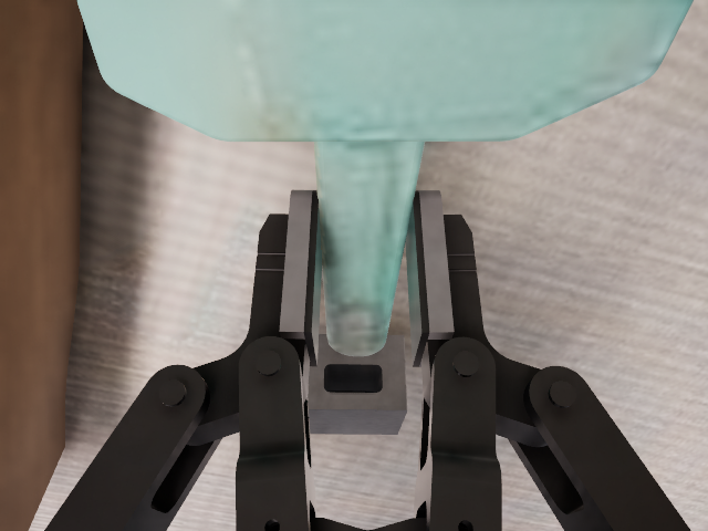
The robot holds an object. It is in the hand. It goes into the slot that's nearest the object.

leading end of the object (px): (356,346)
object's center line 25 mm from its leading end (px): (359,294)
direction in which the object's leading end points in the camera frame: [-0.03, 0.68, 0.73]
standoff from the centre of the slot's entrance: 3.1 cm
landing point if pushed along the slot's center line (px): (353,377)
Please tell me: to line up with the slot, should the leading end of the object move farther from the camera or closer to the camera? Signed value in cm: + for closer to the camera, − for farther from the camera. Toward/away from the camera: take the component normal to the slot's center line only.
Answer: 0.0
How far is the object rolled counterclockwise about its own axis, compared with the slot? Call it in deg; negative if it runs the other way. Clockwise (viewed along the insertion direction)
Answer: -1
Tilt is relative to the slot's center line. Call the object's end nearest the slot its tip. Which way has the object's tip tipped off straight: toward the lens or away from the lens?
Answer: Toward the lens, by 14°.
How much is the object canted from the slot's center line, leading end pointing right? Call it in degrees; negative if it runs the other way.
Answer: 2
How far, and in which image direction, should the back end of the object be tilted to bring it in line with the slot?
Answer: 2° to the right
